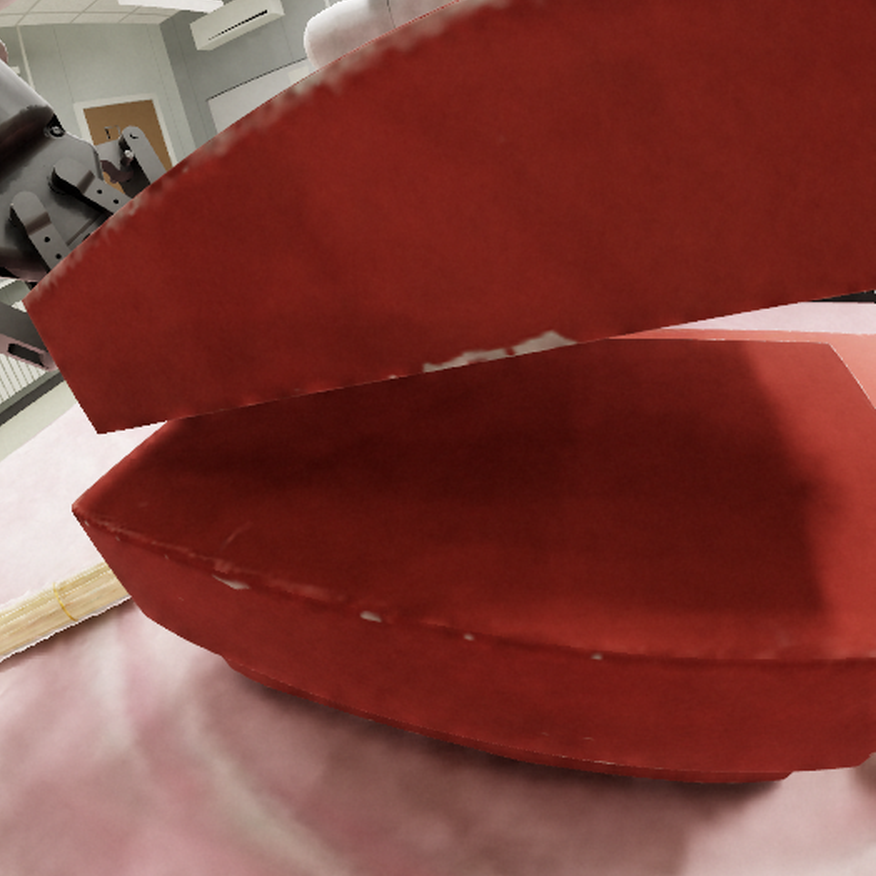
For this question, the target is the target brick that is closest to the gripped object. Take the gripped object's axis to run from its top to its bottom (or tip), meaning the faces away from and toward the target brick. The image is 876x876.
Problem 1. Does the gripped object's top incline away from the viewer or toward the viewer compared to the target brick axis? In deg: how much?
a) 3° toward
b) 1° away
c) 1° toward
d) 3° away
d

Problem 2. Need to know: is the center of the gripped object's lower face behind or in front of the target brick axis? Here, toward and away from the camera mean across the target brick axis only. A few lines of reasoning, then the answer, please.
Bottom at (471, 279), target brick at (471, 430)
Gap along the axis ≈ 34.9 mm
Pushed straight on, it lands at (489, 390)
Its miss has a component of 36.3 px away from the viewer
Scale that way ≈ 1.83 px/mm
Offset = 36.3 / 1.83 = 19.8 mm
Answer: Behind

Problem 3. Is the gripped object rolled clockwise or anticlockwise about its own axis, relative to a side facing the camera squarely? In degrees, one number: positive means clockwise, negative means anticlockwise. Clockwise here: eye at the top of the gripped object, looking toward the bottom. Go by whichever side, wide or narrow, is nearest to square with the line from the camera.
19

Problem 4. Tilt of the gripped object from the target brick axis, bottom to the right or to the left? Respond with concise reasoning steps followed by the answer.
Bottom at (471, 279)
50 mm back along its center line: (399, 105)
If it were straight, that would be at (431, 95)
The difference has a component of 33.4 px to the left
At about 3.93 px/mm, that's 33.4 / 3.93 = 8.5 mm
Its top leans asin(8.5 / 50) = 10° that way, so its bottom points to the right
Answer: Right

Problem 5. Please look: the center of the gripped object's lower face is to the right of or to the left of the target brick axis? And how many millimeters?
6.8 mm right

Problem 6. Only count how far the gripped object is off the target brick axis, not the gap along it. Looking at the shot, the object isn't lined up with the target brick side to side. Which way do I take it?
Left
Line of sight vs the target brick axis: 57°
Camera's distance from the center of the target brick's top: 13.5 cm
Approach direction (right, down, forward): [0.26, 0.86, 0.44]
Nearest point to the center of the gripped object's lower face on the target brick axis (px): (449, 306)
